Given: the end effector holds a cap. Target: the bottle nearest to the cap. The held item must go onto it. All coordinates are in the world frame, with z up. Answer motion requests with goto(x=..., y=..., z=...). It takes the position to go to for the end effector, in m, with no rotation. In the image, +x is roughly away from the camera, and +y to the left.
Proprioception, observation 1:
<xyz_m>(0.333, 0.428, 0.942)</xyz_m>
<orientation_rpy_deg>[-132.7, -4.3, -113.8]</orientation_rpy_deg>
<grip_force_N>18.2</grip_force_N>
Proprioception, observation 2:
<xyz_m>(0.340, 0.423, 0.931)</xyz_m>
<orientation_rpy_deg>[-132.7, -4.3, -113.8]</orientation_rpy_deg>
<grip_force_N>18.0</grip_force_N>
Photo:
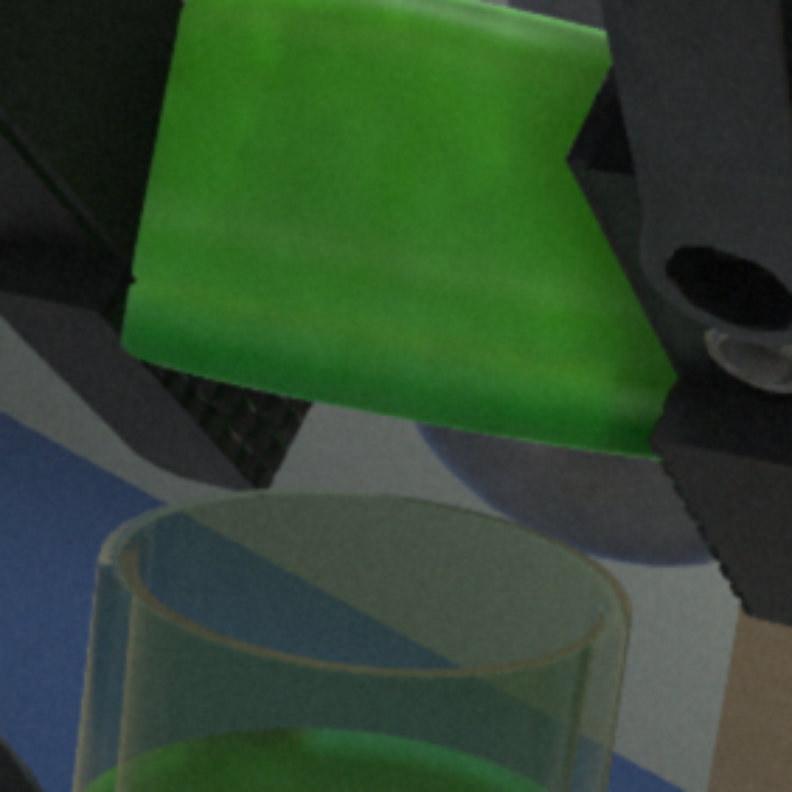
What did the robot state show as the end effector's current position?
(0.340, 0.423, 0.931)
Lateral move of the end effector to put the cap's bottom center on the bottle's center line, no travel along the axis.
goto(x=0.335, y=0.425, z=0.931)
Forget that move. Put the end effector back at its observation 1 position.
goto(x=0.333, y=0.428, z=0.942)
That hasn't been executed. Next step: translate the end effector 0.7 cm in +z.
goto(x=0.340, y=0.423, z=0.938)
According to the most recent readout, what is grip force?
18.0 N
